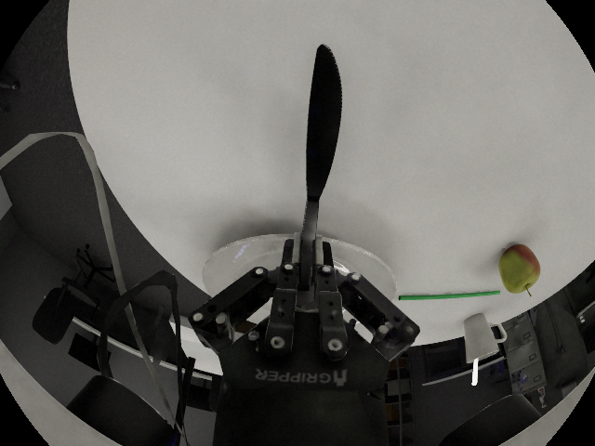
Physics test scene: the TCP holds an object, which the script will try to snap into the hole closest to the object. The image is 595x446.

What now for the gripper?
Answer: It's lined up and straight, so push it straight in.

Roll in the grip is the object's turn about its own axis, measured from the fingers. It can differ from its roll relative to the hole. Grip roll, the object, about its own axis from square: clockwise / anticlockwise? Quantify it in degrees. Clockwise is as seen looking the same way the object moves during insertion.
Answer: 2.3° anticlockwise
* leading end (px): x=301, y=286
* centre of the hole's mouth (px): x=301, y=287
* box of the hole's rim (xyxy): [293, 283, 309, 291]
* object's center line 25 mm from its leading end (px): x=303, y=273
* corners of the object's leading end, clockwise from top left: x=296, y=285, x=307, y=285, x=307, y=288, x=296, y=288
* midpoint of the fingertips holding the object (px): x=307, y=242
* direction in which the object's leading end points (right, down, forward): [-0.05, 0.71, 0.70]
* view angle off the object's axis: 30.0°
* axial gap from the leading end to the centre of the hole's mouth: 2.1 mm
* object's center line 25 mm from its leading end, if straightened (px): x=303, y=273
